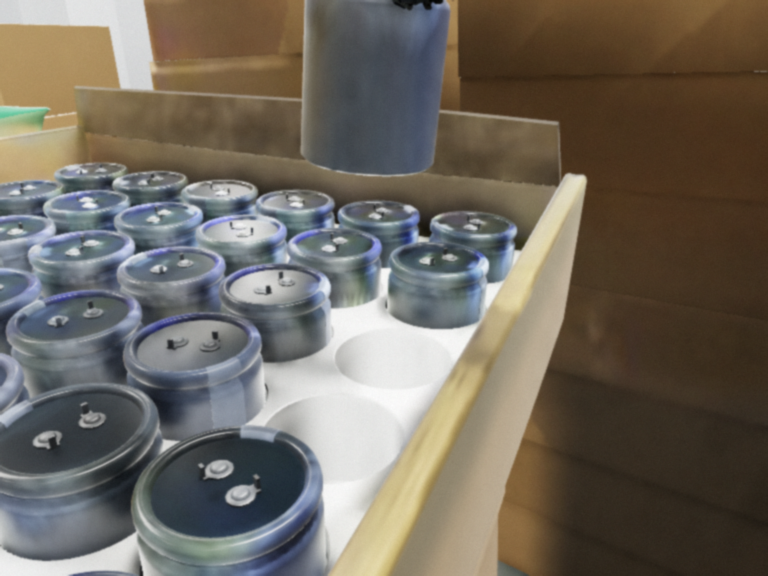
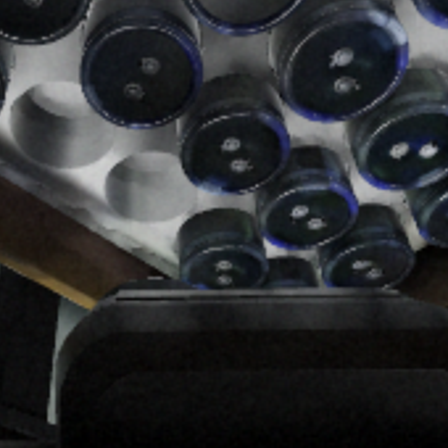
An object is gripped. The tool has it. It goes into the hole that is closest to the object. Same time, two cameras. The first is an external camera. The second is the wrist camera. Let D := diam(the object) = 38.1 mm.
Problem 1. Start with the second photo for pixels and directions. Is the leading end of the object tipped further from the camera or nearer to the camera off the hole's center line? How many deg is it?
Nearer, 4 degrees
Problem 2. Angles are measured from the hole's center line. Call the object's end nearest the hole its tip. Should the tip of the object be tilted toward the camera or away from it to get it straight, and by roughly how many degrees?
Away from the camera, 4°
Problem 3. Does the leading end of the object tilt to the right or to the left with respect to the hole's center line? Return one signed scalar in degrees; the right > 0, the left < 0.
1
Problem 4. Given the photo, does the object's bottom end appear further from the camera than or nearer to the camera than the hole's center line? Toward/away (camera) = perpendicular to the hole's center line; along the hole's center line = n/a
Nearer
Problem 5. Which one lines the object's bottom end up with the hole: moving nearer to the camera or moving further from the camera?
Further
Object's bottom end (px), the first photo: [367, 160]
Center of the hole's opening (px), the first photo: [392, 356]
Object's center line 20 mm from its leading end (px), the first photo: [372, 88]
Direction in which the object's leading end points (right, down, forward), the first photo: [-0.08, 0.91, 0.40]
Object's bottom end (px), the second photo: [155, 309]
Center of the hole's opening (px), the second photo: [151, 190]
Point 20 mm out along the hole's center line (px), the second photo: [152, 225]
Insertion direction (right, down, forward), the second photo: [0.00, -0.76, 0.64]
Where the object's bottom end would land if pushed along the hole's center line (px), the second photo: [151, 172]
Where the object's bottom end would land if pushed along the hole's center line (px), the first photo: [365, 361]
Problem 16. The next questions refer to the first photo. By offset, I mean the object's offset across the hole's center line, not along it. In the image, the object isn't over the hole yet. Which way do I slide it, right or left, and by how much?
Right, 9.1 mm
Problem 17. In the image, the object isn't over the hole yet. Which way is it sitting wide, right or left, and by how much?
Left, 9.1 mm
